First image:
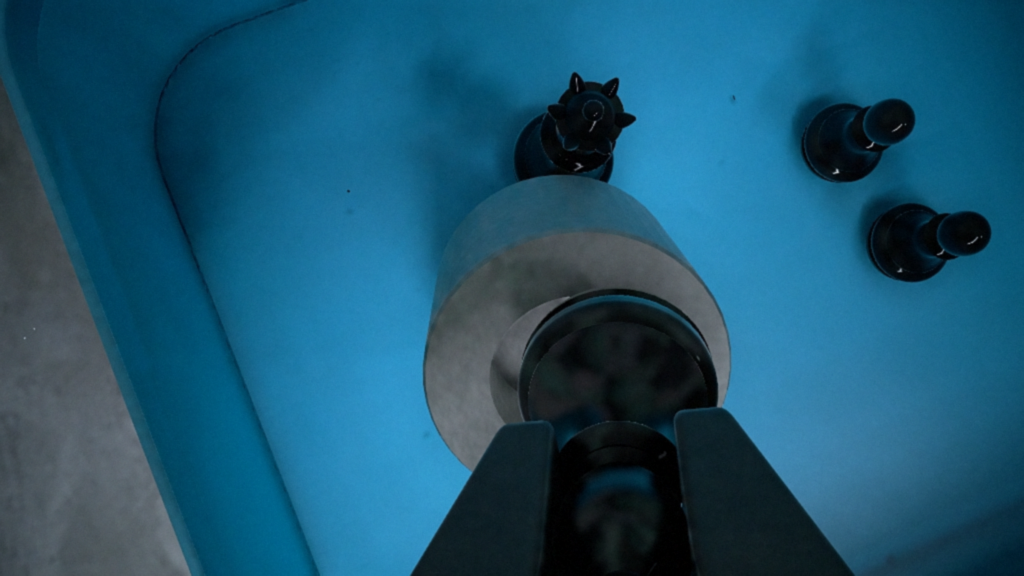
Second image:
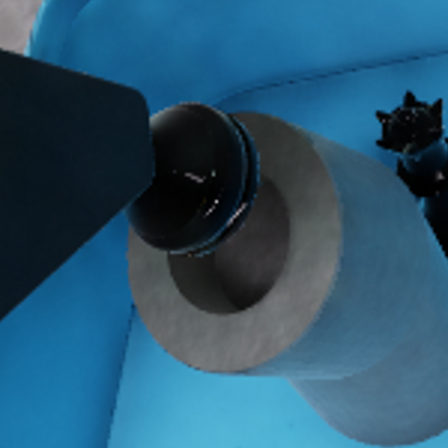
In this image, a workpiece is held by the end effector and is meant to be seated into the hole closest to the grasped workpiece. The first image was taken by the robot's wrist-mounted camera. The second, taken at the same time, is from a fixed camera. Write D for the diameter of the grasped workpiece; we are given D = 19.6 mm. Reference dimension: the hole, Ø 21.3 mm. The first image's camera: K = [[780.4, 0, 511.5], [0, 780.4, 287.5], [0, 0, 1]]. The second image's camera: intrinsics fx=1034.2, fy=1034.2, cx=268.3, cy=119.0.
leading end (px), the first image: (615, 370)
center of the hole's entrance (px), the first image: (578, 378)
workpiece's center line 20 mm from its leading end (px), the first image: (619, 480)
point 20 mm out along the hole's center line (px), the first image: (601, 474)
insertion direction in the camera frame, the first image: [-0.03, -0.36, 0.93]
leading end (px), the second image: (205, 184)
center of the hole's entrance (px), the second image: (226, 238)
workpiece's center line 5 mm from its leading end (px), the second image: (178, 175)
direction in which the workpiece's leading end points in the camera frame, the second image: [0.65, 0.25, 0.72]
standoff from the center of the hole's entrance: 11 mm
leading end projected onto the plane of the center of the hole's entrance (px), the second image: (250, 197)
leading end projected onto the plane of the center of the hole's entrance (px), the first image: (601, 329)

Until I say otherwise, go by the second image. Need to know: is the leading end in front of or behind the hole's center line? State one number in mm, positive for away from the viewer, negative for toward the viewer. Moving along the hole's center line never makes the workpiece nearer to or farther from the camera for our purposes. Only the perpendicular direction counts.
-2

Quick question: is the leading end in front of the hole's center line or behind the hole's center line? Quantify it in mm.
2 mm in front

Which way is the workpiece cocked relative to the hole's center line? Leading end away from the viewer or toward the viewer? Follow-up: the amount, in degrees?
8° toward

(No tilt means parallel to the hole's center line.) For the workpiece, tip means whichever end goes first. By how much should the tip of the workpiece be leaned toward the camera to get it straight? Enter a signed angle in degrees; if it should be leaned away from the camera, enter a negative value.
-8°

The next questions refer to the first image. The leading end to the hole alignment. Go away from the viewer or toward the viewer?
away
